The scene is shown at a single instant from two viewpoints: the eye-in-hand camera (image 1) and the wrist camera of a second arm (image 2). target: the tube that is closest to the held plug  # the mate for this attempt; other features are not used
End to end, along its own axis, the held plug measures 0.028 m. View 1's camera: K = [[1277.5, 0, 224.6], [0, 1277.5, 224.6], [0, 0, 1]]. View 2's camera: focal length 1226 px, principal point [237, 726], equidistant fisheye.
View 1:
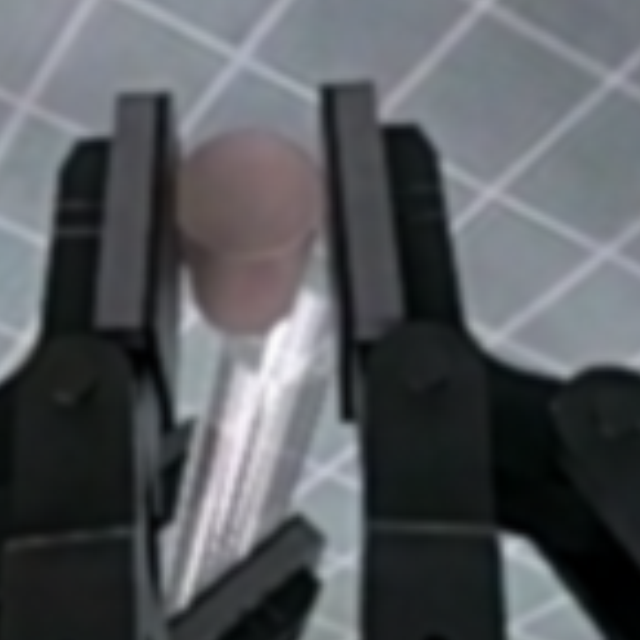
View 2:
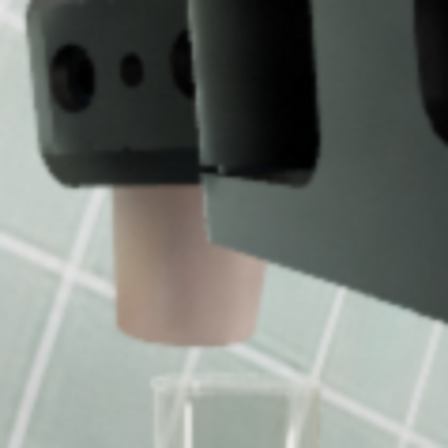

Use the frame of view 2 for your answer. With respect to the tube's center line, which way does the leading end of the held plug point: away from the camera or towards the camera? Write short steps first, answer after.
If it were straight, the held plug would be seen about 89° from end-on
It's seen about 76° from end-on
Its tail end leans 89 - 76 = 13° towards the camera, so its leading end points away from the camera
Answer: away
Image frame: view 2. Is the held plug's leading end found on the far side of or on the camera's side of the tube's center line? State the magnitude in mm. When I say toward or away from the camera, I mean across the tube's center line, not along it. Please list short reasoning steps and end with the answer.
View 2: leading end at [185, 331], tube at [237, 378]
View 1: leading end at [244, 291], tube at [281, 329]
Let g be the gap along the axis, d the offset away from view 2's camera, and s the offset to the right in view 2
s ≈ -5.9 mm
In view 2 it looks 5.3 mm out along the axis: 1.0 g + 0.05 d = 5.3
In view 1 it looks 3.8 mm out along the axis: 0.63 g + 0.66 d - 0.41 s = 3.8
Solving: g = 5.5 mm, d = -3.1 mm
Answer: camera's side, 3.1 mm
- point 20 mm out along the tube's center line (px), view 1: [306, 240]
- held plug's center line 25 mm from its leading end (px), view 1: [248, 201]
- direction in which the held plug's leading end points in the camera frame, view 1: [0.00, 0.51, 0.86]
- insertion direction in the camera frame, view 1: [-0.13, 0.66, 0.74]
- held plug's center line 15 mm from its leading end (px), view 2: [194, 198]
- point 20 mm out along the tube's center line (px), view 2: [240, 205]
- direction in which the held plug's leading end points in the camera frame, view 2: [-0.07, 0.84, 0.54]
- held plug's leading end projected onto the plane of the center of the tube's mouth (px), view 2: [185, 379]
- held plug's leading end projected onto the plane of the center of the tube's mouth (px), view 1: [239, 314]
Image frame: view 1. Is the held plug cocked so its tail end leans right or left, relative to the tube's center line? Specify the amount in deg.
left, 5 degrees
